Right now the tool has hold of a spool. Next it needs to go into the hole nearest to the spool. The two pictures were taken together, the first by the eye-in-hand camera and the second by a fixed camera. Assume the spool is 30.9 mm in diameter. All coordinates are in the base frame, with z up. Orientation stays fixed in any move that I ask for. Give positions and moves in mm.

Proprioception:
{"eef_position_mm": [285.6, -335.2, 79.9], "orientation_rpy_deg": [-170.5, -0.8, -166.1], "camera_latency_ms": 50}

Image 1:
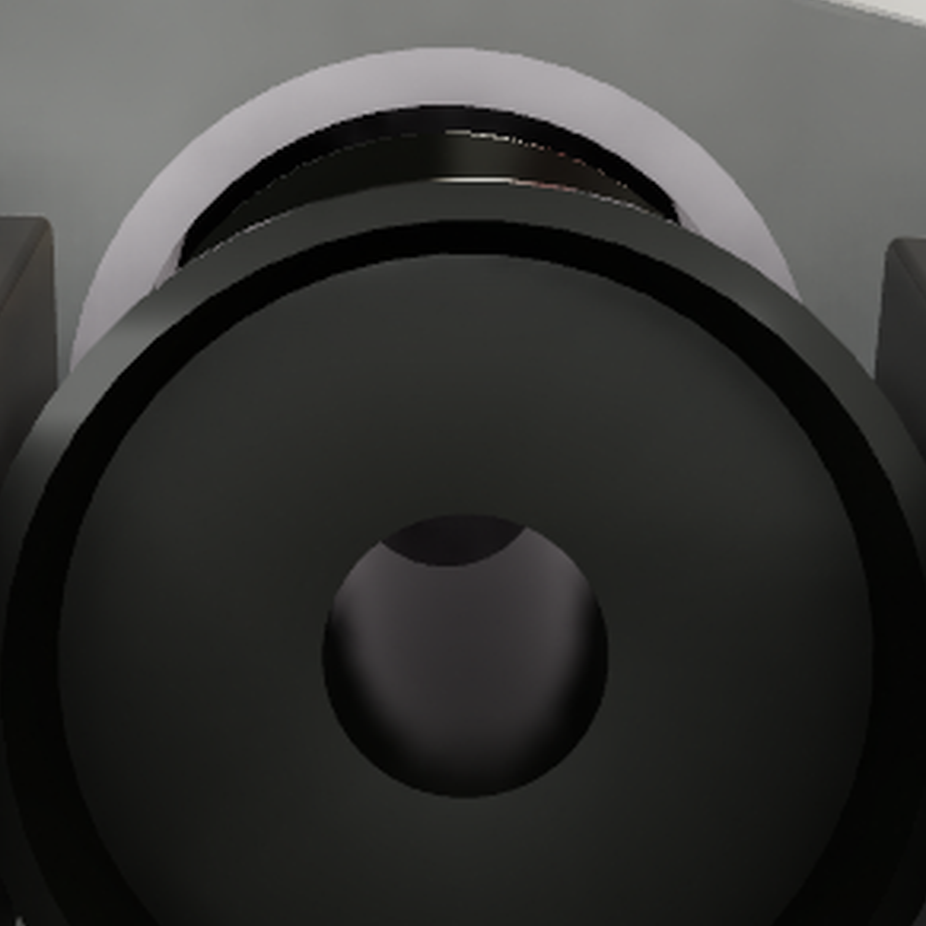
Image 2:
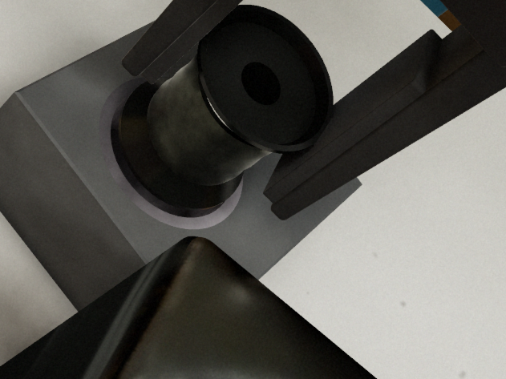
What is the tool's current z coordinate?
79.9
